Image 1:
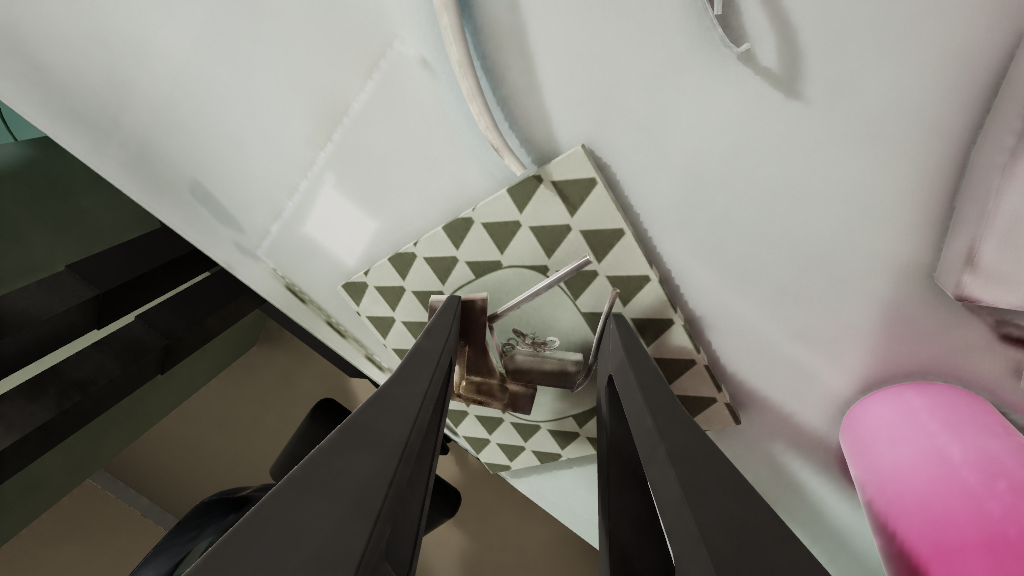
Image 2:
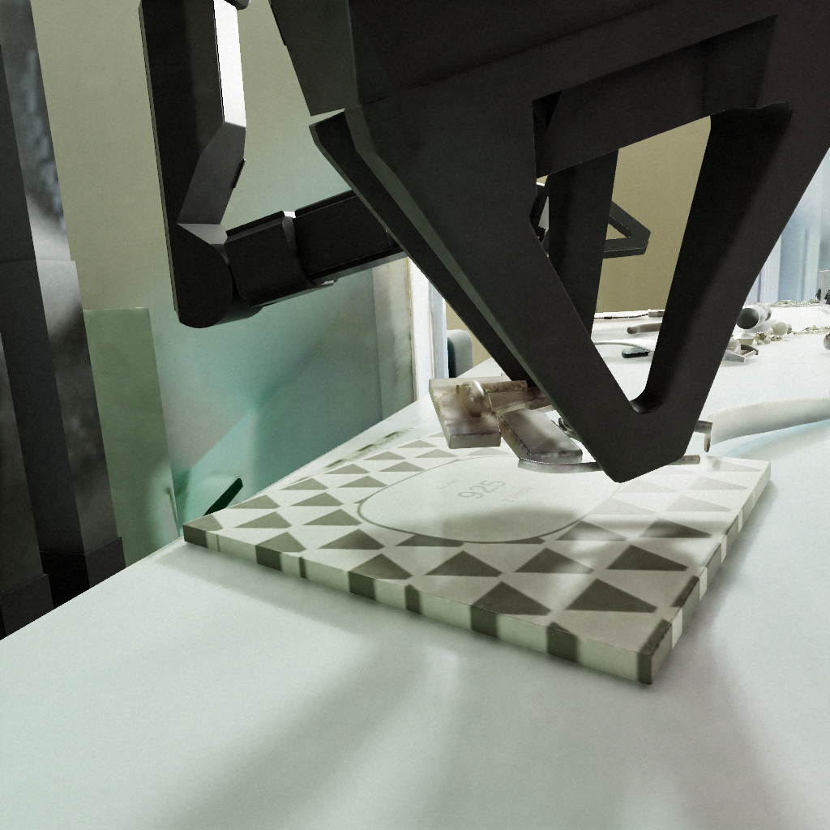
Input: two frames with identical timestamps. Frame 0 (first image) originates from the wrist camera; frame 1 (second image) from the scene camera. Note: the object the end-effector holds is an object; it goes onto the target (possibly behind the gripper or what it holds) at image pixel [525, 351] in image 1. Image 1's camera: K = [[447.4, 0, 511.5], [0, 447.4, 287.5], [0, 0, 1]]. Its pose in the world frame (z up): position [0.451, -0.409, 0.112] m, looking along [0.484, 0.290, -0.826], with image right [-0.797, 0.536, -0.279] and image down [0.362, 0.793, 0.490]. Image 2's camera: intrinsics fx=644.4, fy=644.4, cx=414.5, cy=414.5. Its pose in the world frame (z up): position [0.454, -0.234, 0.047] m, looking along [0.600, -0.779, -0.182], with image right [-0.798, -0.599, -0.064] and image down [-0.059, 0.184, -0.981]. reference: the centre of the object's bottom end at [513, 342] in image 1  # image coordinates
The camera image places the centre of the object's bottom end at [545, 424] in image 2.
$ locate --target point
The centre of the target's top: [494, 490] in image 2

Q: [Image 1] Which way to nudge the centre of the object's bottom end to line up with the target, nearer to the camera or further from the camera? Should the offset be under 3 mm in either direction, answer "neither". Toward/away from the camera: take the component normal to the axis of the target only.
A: further
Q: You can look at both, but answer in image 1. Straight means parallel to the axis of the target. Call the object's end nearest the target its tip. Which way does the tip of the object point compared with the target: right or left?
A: Left
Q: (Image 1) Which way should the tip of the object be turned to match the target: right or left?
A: Right
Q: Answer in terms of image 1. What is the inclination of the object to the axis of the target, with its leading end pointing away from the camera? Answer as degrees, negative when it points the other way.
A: +5
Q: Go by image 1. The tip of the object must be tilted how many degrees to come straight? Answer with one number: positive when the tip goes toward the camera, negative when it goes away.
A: +5°
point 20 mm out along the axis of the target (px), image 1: [506, 395]
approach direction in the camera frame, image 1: [0.28, -0.49, 0.83]
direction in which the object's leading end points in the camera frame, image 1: [0.04, -0.50, 0.86]
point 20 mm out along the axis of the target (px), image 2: [490, 399]
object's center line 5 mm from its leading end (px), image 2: [547, 403]
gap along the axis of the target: 13 mm
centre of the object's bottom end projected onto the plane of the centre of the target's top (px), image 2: [547, 481]
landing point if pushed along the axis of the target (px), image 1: [525, 317]
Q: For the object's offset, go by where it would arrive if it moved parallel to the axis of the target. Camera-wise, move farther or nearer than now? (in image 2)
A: Nearer
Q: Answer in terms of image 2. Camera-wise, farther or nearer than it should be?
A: Farther
